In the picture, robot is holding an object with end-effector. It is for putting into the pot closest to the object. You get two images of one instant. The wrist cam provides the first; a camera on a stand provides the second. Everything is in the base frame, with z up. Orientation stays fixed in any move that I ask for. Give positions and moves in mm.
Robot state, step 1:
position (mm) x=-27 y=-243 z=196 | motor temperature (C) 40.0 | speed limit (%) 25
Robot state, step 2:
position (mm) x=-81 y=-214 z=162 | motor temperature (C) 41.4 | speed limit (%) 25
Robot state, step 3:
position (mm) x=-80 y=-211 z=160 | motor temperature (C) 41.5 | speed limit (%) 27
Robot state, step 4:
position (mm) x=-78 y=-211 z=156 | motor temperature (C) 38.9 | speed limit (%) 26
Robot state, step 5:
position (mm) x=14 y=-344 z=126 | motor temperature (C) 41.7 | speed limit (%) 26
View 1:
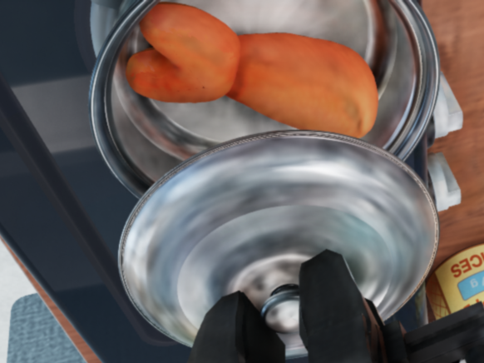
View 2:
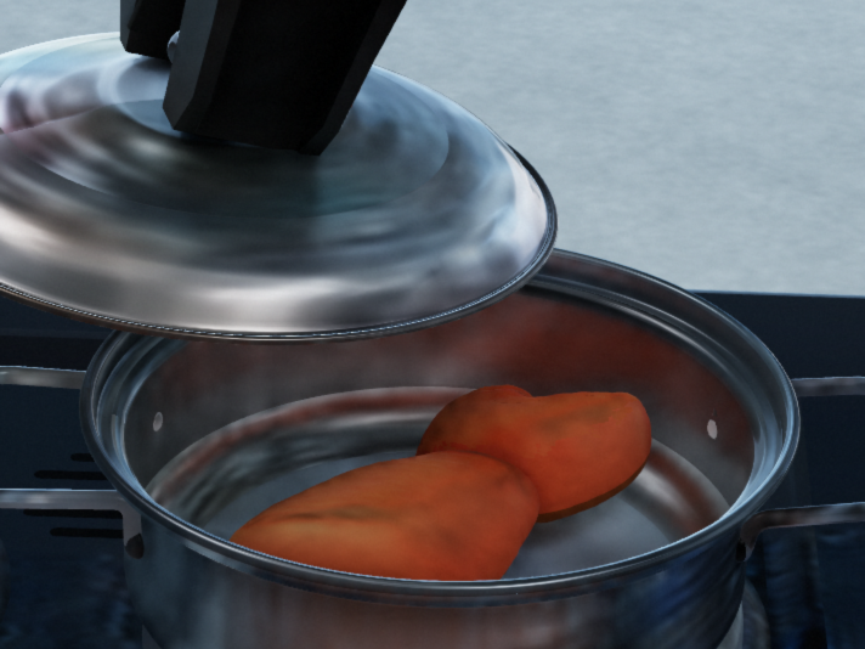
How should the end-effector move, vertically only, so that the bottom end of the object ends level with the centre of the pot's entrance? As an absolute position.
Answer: x=14 y=-344 z=99
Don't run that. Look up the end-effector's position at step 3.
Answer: x=-80 y=-211 z=160
